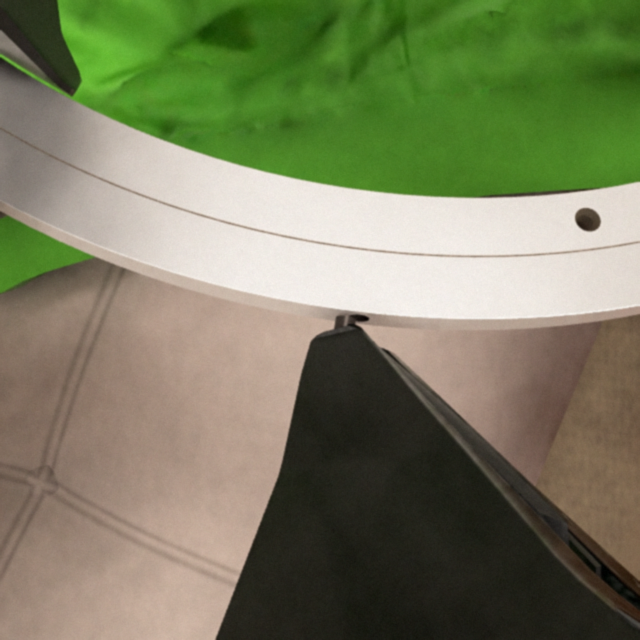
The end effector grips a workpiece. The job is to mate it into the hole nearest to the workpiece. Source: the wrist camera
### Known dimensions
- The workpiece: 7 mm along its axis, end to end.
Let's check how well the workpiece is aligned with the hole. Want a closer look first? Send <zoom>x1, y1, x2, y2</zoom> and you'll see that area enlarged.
<zoom>300, 270, 400, 370</zoom>
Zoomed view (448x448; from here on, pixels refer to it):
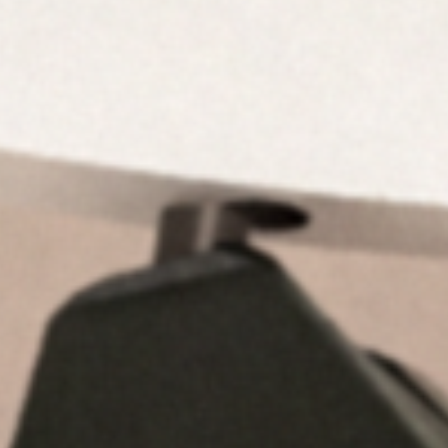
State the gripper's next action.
Tilt the workpiece's tail end 2.1 degrees to the right, pivoting on its leading end. Move the workpiece 3 mm to the right and 2 mm further from the camera. Then guide it straight in.
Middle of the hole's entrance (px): [263, 215]
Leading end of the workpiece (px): [204, 219]
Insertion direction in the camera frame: [0.10, -0.94, 0.33]
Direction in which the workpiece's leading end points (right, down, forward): [0.13, -0.94, 0.32]
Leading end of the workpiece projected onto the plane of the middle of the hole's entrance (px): [206, 194]
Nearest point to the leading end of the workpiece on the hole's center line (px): [261, 240]
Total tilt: 2.1 degrees
